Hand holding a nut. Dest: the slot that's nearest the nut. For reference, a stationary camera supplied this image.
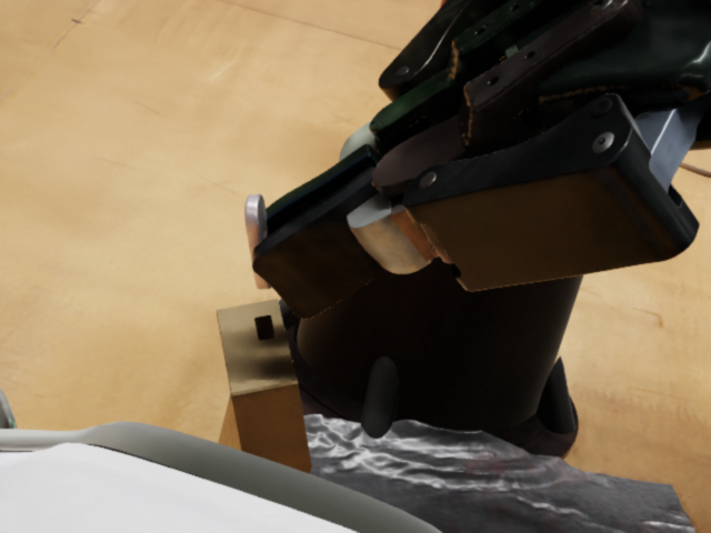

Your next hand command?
Turn the nut 16.2° counterclockwise, as seen from its rear end. Move the nut 2.2 mm left and 7.0 mm away from the camera. Then push it straight in.
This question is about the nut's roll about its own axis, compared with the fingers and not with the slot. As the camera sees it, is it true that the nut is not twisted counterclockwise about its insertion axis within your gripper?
Yes
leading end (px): [266, 284]
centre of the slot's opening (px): [264, 327]
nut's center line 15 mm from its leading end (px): [258, 231]
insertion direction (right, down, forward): [0.12, 0.85, 0.51]
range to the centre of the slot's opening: 42.3 cm
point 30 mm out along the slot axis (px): [247, 224]
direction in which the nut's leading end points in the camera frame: [0.11, 0.85, 0.51]
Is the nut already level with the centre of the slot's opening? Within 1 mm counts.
no
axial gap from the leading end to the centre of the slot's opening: 16.4 mm
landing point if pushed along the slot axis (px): [276, 341]
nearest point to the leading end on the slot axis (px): [255, 271]
